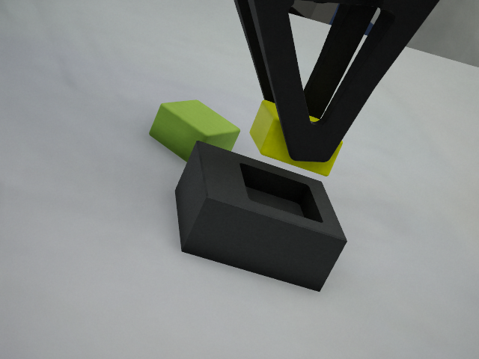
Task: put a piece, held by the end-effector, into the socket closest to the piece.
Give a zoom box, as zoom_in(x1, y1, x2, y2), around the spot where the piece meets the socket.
zoom_in(190, 120, 340, 270)
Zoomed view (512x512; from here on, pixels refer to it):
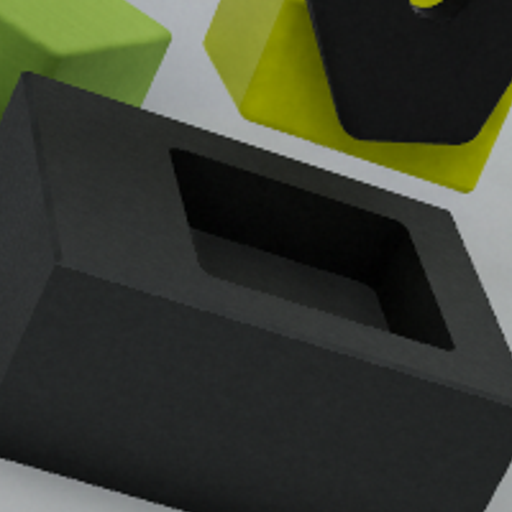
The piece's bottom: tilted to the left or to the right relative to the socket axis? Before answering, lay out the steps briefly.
Bottom at (332, 120)
10 mm back along its center line: (366, 40)
If it were straight, that would be at (369, 44)
The difference has a component of 4.8 px to the left
At about 8.99 px/mm, that's 4.8 / 8.99 = 0.5 mm
Its rear end leans asin(0.5 / 10) = 3° that way, so its bottom points to the right
Final answer: right
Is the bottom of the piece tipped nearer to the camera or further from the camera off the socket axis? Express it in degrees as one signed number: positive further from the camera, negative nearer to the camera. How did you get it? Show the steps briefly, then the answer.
If it were straight, the piece would be seen about 70° from end-on
It's seen about 77° from end-on
Its rear end leans 77 - 70 = 7° further from the camera, so its bottom points nearer to the camera
Final answer: -7
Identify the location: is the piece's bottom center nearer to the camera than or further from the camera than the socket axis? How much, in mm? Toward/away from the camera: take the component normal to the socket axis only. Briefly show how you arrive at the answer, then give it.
Bottom at (332, 120), socket at (308, 246)
Gap along the axis ≈ 10.8 mm
Pushed straight in, it lands at (293, 200)
Its miss has a component of 35.2 px further from the camera
Scale that way ≈ 3.35 px/mm
Offset = 35.2 / 3.35 = 10.5 mm
Final answer: 10.5 mm further
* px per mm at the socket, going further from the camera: 3.5
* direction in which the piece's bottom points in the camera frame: [-0.37, 0.89, 0.26]
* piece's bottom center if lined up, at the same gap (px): (349, 165)
